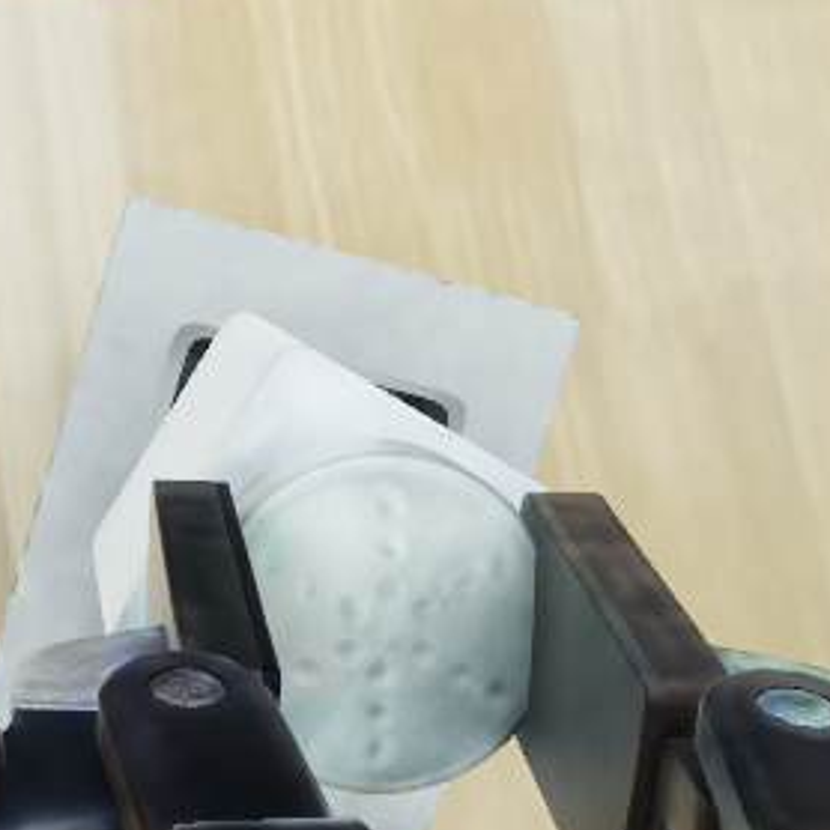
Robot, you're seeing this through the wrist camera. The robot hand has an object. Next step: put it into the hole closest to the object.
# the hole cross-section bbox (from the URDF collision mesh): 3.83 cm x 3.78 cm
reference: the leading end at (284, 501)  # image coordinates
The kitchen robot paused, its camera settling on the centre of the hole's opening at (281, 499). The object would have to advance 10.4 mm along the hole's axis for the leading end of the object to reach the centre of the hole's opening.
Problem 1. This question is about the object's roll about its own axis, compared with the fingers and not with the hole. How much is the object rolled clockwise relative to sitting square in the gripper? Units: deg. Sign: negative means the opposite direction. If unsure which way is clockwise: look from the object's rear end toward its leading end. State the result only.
29

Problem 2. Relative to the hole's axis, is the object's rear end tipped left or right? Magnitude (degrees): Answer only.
8° right

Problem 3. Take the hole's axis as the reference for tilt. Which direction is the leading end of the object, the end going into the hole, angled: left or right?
left

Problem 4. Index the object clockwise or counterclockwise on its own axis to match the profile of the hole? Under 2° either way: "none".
counterclockwise

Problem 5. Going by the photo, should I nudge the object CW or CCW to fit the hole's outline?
Nudge it 15° CCW.

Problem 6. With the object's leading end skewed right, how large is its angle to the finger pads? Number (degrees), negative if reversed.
0

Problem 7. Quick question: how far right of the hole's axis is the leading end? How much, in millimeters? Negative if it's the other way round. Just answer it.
0.5

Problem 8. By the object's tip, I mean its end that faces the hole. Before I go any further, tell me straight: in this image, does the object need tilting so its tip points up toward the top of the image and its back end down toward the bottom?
No

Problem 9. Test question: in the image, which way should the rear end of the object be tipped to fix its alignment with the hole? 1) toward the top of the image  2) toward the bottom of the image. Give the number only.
1

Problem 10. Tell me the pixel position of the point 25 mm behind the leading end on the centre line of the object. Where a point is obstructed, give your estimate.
(314, 540)

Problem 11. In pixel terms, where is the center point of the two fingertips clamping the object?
(365, 587)

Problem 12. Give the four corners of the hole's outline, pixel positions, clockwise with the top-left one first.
(178, 316), (473, 399), (387, 688), (96, 597)

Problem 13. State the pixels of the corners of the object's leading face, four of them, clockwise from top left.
(234, 302), (487, 453), (332, 696), (84, 549)

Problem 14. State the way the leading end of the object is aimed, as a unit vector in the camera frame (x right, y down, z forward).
[0.04, -0.11, 0.99]

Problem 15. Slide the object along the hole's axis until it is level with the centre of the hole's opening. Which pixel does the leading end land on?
(285, 499)

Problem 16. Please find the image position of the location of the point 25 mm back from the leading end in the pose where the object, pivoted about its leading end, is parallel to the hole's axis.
(281, 506)
